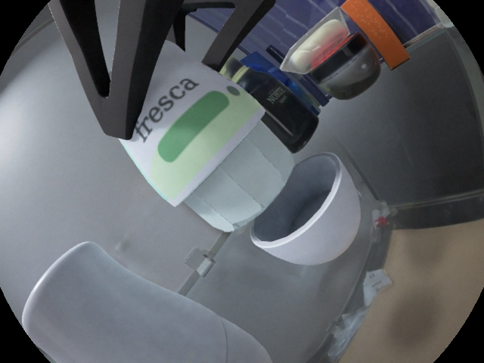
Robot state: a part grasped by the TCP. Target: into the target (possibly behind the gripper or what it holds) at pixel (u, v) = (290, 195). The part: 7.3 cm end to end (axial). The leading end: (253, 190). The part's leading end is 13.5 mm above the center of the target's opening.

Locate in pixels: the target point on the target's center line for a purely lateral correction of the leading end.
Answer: (269, 175)
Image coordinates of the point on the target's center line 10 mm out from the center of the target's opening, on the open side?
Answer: (275, 180)
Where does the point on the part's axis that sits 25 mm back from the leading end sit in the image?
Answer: (211, 150)
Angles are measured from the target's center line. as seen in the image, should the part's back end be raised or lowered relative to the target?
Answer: it should be lowered.
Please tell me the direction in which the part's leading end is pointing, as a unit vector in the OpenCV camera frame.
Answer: [0.71, 0.67, 0.23]
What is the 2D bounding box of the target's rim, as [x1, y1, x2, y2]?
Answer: [253, 155, 335, 241]
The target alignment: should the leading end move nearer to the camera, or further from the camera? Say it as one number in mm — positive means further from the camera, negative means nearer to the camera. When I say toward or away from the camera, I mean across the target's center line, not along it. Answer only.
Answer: -3.0
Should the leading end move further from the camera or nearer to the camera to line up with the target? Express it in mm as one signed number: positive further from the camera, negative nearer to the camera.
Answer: -3.0
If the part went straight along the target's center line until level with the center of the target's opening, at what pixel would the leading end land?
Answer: (274, 209)
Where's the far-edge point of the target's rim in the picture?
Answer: (275, 184)
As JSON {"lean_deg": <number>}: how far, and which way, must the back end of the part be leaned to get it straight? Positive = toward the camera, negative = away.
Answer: {"lean_deg": -3}
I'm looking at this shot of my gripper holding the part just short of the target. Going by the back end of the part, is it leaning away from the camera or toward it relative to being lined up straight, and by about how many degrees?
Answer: Toward the camera, 3°
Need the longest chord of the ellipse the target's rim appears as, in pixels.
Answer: 108
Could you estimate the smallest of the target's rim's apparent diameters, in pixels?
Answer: 48
